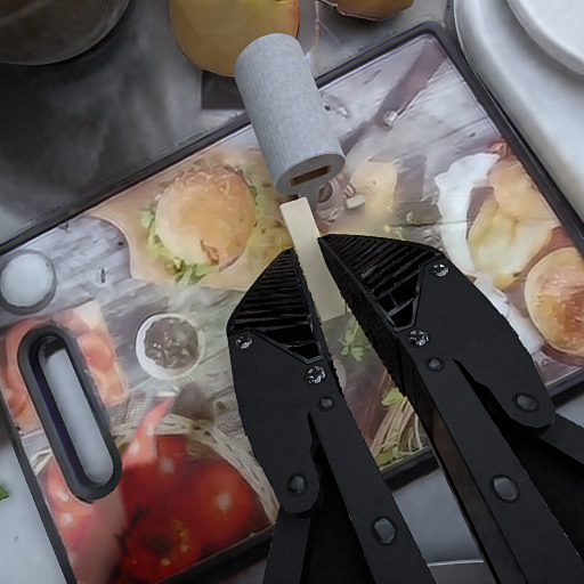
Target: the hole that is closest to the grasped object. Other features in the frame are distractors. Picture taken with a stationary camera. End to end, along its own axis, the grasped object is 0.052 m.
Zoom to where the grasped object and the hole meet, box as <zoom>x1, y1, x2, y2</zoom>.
<zoom>220, 140, 380, 300</zoom>
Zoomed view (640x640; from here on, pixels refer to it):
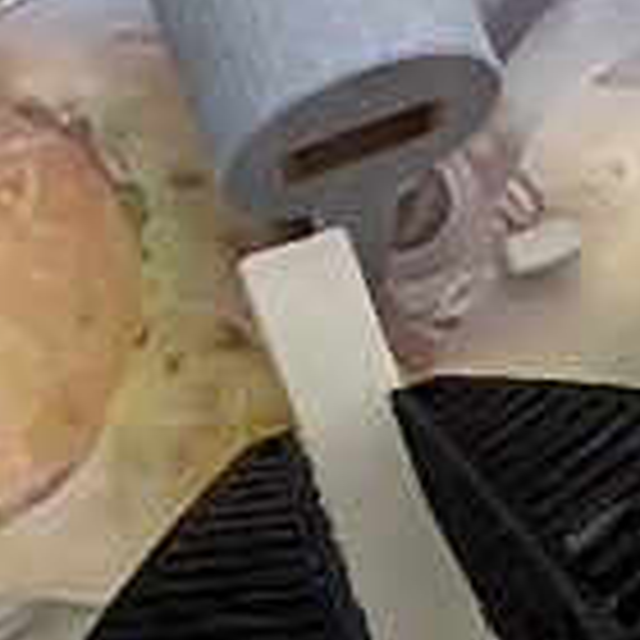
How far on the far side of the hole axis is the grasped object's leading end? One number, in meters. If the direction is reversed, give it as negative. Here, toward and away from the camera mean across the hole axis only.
0.001
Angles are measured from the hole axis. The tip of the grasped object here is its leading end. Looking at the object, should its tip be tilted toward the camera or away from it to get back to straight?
away
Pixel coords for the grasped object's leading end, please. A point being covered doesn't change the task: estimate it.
(288,242)
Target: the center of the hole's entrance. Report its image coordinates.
(362,142)
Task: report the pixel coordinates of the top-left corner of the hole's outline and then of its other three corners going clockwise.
(291,153), (432,100), (429,132), (295,182)
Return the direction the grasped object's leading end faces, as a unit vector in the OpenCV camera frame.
[-0.34, -0.92, -0.18]
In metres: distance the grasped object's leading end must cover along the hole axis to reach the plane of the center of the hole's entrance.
0.006 m
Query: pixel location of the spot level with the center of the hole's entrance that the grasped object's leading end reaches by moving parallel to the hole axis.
(268,188)
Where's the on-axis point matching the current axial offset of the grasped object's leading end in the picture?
(383,198)
